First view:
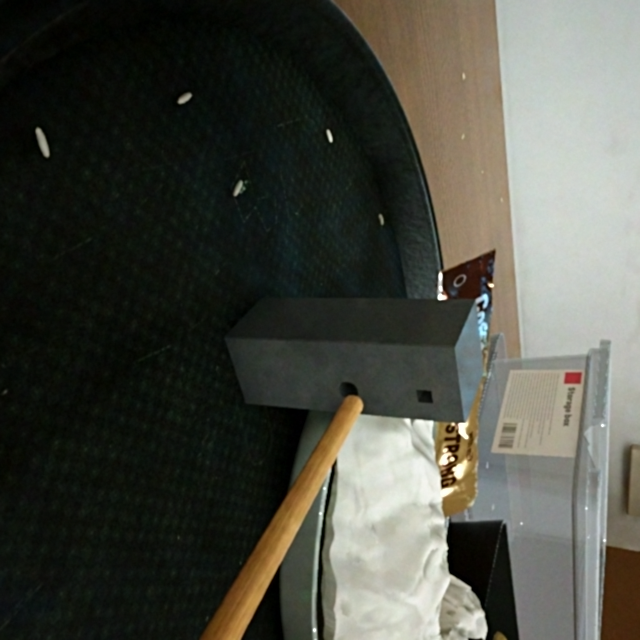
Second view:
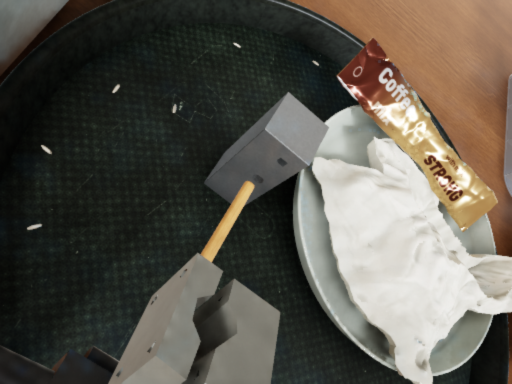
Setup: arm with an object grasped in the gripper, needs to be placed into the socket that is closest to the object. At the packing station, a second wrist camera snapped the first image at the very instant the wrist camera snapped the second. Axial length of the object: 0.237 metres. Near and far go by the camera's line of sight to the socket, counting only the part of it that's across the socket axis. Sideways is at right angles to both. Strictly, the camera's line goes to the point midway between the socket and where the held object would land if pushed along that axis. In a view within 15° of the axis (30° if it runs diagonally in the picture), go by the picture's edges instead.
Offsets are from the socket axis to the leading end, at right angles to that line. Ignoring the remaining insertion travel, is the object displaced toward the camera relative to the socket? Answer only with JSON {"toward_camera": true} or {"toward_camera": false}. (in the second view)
{"toward_camera": true}
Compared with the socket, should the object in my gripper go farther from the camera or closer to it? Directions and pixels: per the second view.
It should go farther from the camera.
